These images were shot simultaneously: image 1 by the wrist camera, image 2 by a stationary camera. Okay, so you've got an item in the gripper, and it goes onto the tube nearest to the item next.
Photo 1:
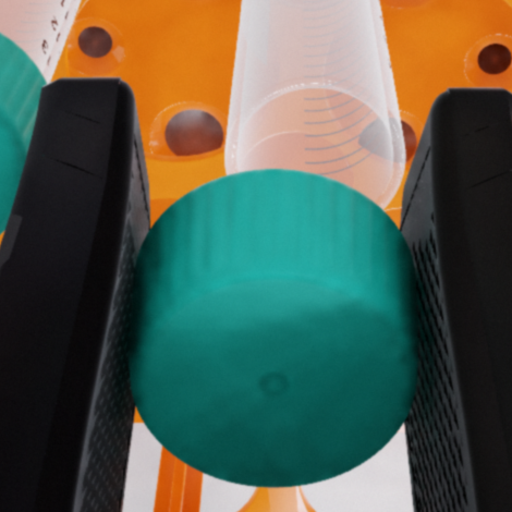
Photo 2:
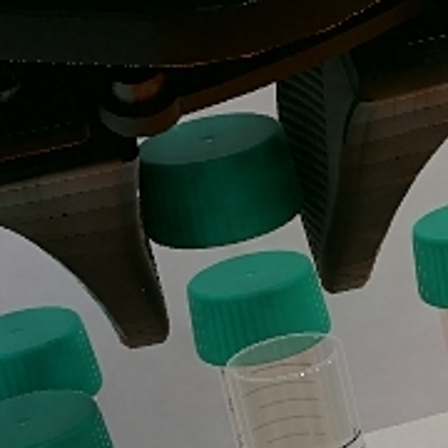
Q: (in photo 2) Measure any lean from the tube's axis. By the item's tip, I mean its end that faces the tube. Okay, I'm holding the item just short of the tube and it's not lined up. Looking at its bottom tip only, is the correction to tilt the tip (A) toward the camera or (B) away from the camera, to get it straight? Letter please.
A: A
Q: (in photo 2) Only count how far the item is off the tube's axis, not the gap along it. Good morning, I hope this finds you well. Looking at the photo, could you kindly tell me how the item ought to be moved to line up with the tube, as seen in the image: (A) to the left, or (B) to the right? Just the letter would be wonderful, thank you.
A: B
